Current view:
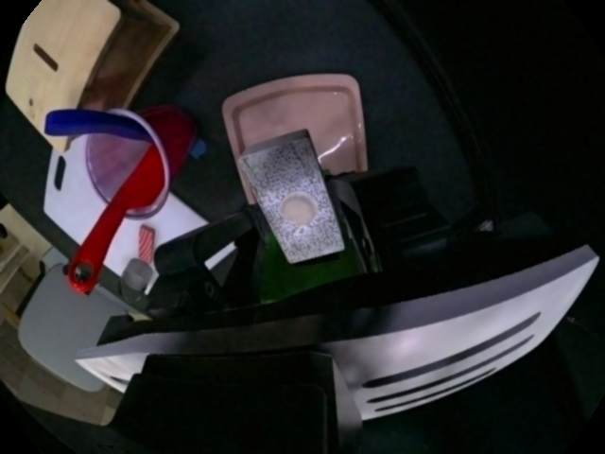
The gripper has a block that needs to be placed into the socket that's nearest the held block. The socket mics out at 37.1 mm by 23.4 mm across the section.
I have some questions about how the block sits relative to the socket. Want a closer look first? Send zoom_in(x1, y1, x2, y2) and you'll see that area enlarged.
zoom_in(210, 100, 450, 340)
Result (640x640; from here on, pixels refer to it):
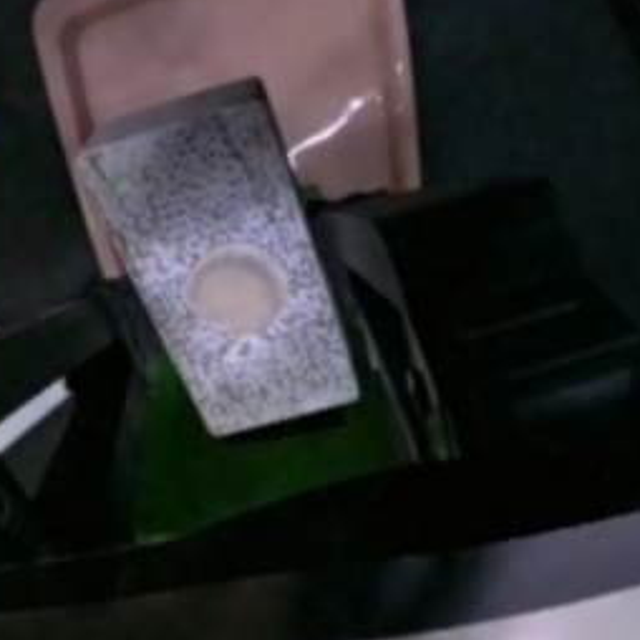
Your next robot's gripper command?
Swing the block's rear end 8° right and 3° to the near side, pivoting on its leading end. Move the block 2.9 mm left and 10.7 mm to the far side. Then guide it straight in.
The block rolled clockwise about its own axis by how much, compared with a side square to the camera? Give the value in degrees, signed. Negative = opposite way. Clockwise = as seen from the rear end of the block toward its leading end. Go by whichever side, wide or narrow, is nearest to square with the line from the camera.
11
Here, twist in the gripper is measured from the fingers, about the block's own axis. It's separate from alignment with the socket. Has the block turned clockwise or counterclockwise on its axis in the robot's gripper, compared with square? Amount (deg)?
Clockwise, 1°
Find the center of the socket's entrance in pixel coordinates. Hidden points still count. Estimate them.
(275, 408)
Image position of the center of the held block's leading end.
(283, 390)
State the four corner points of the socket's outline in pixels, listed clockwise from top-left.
(210, 390), (337, 369), (349, 427), (208, 450)
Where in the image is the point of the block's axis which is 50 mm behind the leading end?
(209, 209)
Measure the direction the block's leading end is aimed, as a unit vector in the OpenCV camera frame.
[0.33, 0.77, 0.55]
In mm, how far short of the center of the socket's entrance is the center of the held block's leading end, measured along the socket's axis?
15.5 mm
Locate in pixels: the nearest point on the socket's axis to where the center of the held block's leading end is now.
(266, 365)
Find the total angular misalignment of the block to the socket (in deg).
8°
